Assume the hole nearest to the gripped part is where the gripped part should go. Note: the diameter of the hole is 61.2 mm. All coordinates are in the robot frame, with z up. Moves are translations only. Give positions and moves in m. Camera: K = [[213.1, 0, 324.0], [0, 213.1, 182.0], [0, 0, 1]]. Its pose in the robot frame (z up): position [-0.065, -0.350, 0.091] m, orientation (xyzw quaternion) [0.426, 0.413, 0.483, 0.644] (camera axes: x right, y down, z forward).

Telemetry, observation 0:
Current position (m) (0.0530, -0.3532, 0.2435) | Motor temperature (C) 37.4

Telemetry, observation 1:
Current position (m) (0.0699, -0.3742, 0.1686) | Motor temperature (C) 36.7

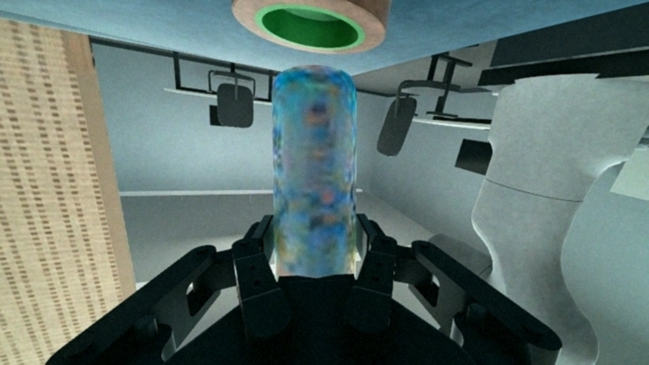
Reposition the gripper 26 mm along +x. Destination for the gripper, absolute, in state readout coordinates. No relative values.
(0.0959, -0.3742, 0.1686)

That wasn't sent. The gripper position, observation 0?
(0.0530, -0.3532, 0.2435)
